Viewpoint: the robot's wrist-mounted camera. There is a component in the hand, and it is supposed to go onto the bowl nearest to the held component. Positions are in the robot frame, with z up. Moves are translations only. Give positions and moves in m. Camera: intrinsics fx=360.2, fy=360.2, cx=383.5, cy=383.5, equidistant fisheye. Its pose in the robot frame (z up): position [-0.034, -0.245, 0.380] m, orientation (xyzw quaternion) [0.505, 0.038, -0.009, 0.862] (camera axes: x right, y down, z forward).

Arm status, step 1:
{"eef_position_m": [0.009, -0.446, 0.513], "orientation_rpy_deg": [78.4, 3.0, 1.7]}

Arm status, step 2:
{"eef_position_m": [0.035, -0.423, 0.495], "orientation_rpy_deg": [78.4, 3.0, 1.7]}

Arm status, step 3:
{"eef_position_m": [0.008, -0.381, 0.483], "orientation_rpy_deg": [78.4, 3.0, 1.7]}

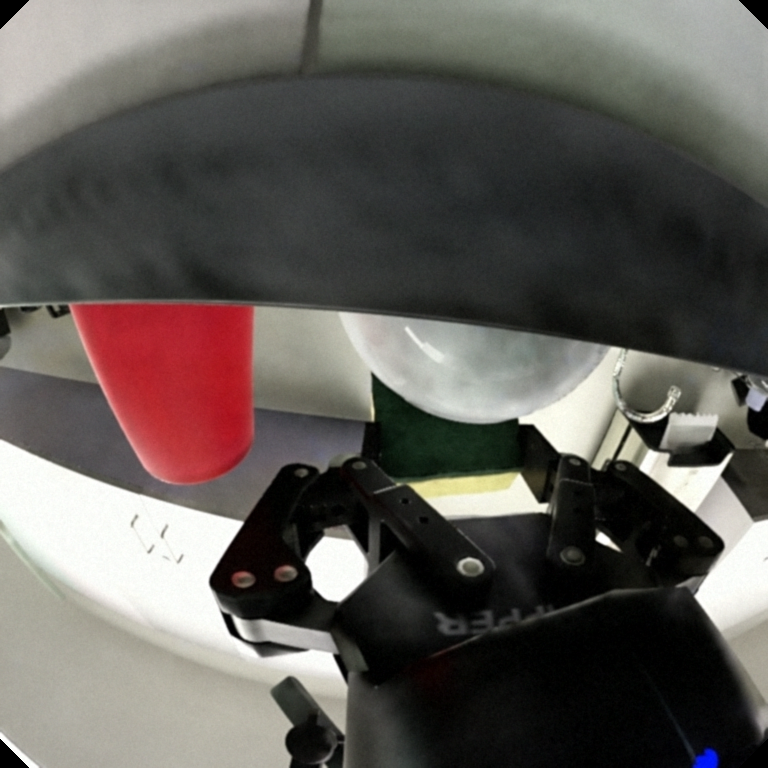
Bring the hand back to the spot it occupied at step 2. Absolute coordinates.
[0.035, -0.423, 0.495]
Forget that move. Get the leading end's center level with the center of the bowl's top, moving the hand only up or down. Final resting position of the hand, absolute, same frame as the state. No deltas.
[0.008, -0.381, 0.464]
